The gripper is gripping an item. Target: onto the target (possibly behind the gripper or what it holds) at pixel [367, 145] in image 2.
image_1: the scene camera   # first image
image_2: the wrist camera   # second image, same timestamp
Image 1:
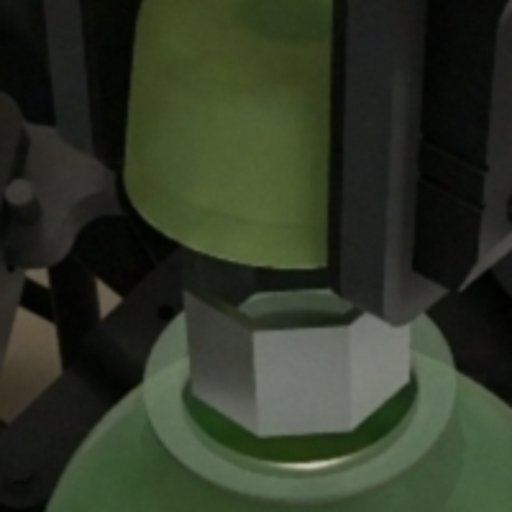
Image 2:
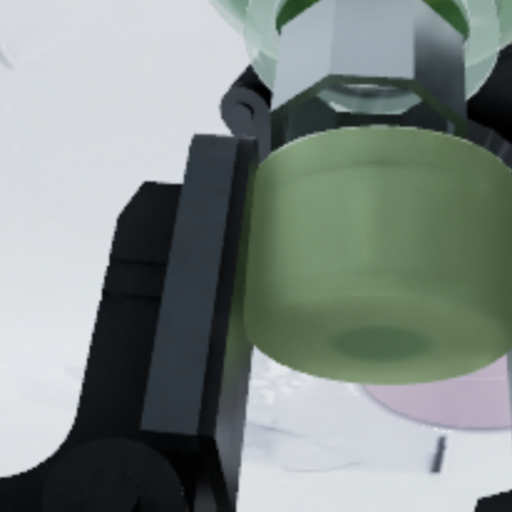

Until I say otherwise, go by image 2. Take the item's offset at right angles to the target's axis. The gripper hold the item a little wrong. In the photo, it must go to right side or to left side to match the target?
Left side
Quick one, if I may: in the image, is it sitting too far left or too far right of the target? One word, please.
right
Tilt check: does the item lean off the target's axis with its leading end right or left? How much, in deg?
Left, 0.4°
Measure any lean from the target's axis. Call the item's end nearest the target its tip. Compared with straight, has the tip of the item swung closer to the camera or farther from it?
closer
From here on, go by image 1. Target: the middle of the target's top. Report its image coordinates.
(293, 250)
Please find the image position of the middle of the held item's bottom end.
(274, 183)
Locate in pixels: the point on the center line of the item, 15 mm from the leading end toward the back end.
(289, 45)
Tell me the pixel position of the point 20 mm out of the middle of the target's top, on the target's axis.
(287, 89)
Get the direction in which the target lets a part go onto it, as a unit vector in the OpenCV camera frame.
[0.04, 0.70, 0.72]
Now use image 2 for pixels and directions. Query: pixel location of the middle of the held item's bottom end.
(384, 194)
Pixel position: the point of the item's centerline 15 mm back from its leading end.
(381, 318)
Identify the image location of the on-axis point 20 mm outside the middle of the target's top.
(360, 284)
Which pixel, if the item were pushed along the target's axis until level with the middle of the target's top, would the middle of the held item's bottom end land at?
(386, 145)
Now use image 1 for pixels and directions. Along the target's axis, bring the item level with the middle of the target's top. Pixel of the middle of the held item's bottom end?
(277, 240)
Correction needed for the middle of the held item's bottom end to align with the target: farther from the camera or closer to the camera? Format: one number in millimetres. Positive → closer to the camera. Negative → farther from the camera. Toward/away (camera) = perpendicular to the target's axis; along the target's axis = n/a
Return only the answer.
1.5
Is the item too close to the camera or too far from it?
Too far
